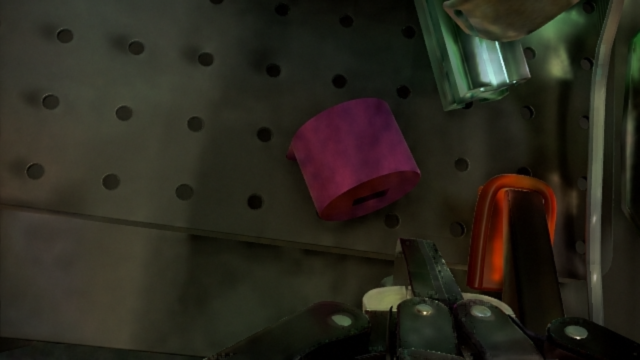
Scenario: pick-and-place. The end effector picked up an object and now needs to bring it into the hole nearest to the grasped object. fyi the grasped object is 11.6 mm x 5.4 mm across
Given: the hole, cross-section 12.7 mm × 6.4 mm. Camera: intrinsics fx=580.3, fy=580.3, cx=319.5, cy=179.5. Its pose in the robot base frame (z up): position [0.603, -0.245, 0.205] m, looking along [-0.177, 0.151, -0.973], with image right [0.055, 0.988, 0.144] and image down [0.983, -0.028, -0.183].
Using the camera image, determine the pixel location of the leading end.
(389, 279)
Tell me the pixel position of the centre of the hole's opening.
(370, 197)
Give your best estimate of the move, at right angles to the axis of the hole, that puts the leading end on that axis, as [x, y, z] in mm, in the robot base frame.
[-1.3, 5.0, -0.8]
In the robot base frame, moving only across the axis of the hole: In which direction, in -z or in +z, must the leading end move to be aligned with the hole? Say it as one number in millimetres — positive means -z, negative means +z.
+0.8
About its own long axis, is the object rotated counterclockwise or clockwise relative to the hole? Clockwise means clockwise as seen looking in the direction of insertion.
Clockwise
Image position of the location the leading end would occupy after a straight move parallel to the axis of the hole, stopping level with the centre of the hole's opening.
(356, 201)
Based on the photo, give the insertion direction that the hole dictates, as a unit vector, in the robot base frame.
[-0.94, -0.27, -0.22]
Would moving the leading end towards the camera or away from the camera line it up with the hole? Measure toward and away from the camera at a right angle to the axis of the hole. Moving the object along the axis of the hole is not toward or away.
Away
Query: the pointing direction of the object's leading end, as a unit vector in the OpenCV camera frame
[-0.44, -0.70, 0.57]
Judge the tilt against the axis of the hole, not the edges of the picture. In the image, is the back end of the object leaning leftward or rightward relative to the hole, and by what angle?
Rightward, 9°
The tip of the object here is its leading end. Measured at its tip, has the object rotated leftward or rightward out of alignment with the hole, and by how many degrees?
Leftward, 9°
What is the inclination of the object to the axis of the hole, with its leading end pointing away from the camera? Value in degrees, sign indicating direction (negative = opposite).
+14
